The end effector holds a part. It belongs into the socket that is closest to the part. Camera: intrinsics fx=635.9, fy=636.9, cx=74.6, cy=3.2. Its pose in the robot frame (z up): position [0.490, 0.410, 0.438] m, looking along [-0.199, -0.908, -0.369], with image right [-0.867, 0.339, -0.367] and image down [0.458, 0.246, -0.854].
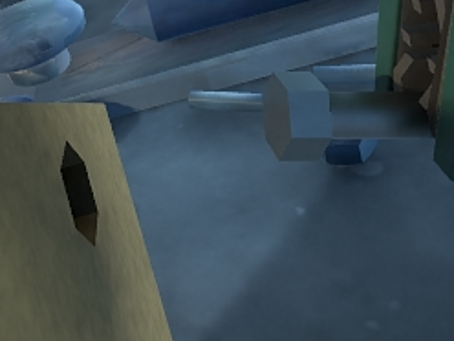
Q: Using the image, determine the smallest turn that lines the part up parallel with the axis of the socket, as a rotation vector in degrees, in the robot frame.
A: [9, 20, -5]
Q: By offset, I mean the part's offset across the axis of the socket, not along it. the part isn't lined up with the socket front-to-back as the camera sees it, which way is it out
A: back, away from the camera
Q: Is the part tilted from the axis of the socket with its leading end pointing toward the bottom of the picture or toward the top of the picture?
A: up
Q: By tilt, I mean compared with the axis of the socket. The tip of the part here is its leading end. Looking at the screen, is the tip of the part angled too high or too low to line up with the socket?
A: Too high
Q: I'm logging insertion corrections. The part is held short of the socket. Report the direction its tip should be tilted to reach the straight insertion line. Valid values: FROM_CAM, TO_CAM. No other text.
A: FROM_CAM
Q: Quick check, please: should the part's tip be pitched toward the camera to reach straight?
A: No
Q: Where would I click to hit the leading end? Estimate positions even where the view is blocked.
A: (275, 115)
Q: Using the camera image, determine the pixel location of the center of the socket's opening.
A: (80, 192)
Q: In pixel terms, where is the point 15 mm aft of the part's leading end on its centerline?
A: (391, 114)
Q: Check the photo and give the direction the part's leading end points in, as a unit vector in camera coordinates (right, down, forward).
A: [-1.00, 0.00, -0.04]
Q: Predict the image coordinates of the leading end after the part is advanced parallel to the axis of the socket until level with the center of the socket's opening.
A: (88, 168)
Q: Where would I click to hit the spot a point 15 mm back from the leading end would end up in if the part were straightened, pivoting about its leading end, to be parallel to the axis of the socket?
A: (396, 81)
